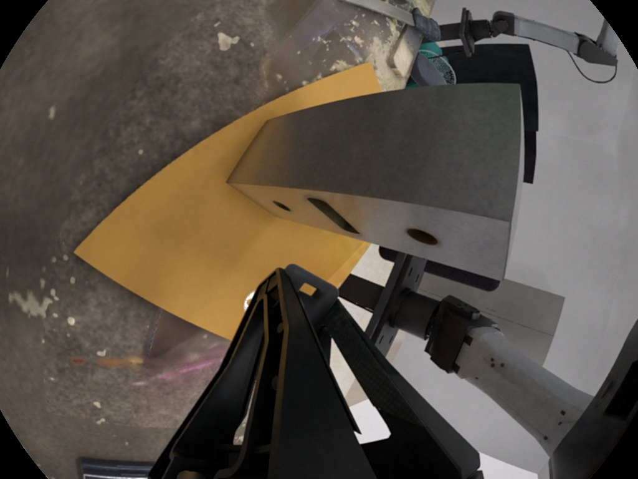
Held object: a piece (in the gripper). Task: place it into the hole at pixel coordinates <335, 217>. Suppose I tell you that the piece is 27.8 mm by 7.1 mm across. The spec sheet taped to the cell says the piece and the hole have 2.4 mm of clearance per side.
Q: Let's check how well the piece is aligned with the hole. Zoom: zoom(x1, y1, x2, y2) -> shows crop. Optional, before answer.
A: zoom(200, 100, 440, 340)
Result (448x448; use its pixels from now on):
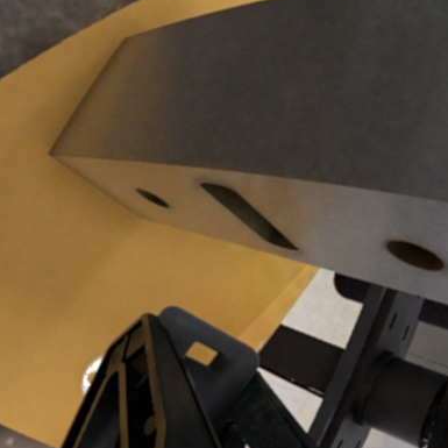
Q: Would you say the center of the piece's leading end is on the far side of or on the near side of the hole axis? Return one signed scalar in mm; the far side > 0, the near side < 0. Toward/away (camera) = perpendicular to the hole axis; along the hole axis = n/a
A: -18
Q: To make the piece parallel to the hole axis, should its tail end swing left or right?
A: right
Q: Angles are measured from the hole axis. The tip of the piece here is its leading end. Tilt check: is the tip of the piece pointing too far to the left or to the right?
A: right
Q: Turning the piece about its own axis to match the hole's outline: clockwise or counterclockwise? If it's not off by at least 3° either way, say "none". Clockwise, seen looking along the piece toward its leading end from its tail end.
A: clockwise
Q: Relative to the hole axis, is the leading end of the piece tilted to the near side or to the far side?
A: near side
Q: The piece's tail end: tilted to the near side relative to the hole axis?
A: no
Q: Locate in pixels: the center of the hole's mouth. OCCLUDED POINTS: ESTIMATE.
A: (252, 219)
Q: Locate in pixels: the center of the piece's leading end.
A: (220, 330)
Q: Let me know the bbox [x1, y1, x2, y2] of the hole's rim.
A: [193, 180, 303, 253]
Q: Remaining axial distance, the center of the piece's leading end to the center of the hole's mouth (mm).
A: 28 mm
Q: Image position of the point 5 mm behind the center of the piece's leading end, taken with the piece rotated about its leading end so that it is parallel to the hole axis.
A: (208, 353)
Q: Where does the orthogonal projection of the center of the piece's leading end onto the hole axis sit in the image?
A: (200, 322)
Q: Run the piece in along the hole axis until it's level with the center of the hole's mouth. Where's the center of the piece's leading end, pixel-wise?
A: (280, 207)
